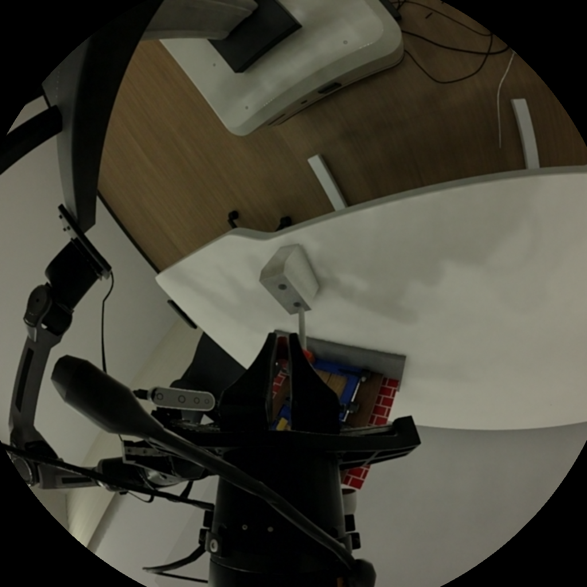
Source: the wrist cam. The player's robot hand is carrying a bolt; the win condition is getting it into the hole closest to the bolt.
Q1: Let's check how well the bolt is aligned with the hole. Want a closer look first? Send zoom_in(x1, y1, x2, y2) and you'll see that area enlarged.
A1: zoom_in(240, 260, 340, 360)
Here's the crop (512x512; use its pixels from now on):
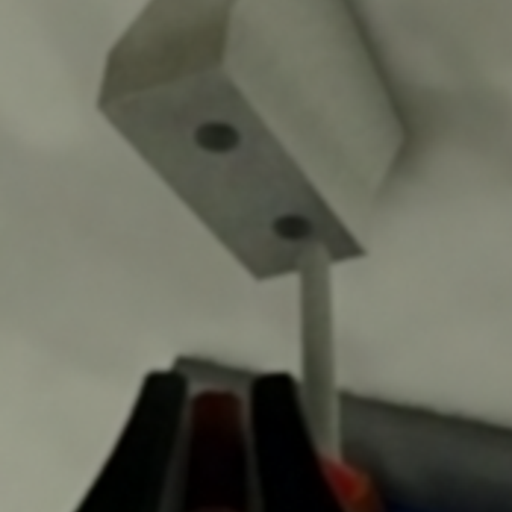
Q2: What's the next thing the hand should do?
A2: Swing the bolt's rear end 3.7° to the left and 7.4° further from the camera, pivoting on its leading end. Shift the bolt 4.3 mm to the left and 3.0 mm further from the camera. Then slide it straight in.
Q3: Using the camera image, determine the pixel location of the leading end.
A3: (313, 243)
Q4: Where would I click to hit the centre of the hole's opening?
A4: (292, 227)
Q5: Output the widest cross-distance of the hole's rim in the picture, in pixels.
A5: 43
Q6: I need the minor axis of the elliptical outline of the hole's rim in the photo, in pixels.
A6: 25
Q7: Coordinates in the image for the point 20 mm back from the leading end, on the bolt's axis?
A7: (316, 326)
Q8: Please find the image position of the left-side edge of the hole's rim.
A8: (271, 226)
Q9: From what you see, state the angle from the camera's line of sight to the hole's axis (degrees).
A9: 54.2
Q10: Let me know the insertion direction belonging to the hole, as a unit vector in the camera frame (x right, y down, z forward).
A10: [0.06, -0.78, 0.62]
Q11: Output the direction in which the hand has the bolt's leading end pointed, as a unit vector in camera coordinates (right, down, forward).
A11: [0.00, -0.70, 0.72]
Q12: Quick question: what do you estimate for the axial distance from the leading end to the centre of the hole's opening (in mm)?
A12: 5.6
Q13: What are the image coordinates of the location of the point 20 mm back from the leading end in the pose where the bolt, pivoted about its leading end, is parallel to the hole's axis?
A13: (309, 334)
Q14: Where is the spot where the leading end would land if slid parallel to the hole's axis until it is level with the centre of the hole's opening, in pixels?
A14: (315, 219)
